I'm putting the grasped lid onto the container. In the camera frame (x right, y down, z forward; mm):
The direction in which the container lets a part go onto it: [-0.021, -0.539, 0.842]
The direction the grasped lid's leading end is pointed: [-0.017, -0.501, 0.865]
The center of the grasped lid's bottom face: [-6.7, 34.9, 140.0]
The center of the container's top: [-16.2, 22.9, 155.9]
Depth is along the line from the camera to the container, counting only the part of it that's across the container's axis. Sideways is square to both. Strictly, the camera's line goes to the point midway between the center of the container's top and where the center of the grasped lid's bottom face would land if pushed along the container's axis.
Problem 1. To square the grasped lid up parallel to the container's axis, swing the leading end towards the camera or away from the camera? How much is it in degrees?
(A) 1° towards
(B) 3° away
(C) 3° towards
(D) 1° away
C

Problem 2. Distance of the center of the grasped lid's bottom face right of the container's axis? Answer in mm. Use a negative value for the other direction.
9.1

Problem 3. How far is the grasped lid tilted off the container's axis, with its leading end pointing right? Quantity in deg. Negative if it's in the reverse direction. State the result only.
0

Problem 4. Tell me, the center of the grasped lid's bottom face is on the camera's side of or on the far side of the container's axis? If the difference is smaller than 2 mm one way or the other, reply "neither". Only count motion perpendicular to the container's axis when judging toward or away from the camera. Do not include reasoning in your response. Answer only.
neither
